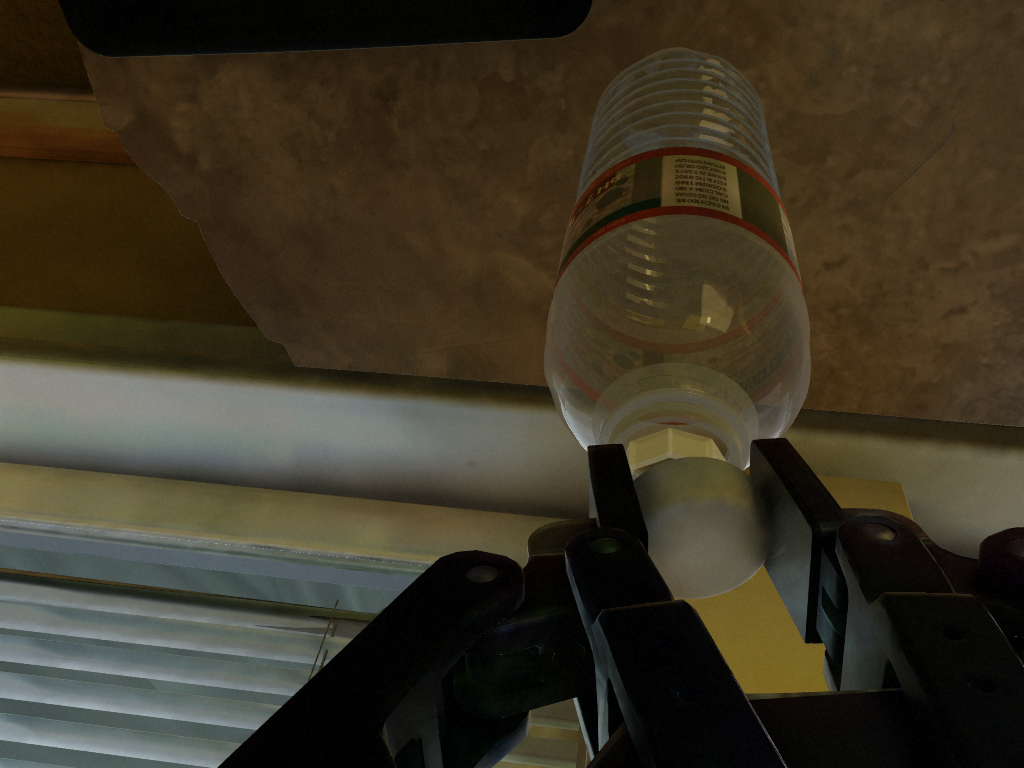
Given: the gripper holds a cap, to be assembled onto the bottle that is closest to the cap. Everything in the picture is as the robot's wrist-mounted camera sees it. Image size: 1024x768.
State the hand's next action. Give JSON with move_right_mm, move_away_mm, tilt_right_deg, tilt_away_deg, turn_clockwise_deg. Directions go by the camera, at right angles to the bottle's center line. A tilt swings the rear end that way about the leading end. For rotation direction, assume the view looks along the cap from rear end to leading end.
{"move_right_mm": -2.9, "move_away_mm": 0.5, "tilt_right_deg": -9, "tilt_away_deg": 5, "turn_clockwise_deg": 0}

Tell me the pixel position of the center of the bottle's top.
(673, 494)

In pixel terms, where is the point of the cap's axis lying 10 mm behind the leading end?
(697, 548)

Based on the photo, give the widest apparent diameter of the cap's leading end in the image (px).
145 px

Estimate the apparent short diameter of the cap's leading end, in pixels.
107 px

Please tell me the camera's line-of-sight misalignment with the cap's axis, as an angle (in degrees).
42°

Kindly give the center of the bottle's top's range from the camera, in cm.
17.9 cm

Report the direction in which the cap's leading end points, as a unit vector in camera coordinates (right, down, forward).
[0.00, -0.54, 0.84]

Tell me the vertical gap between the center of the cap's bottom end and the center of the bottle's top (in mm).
5.5 mm

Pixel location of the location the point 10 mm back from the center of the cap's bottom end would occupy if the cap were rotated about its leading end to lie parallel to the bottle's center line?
(688, 551)

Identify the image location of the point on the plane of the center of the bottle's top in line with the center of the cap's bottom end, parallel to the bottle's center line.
(688, 492)
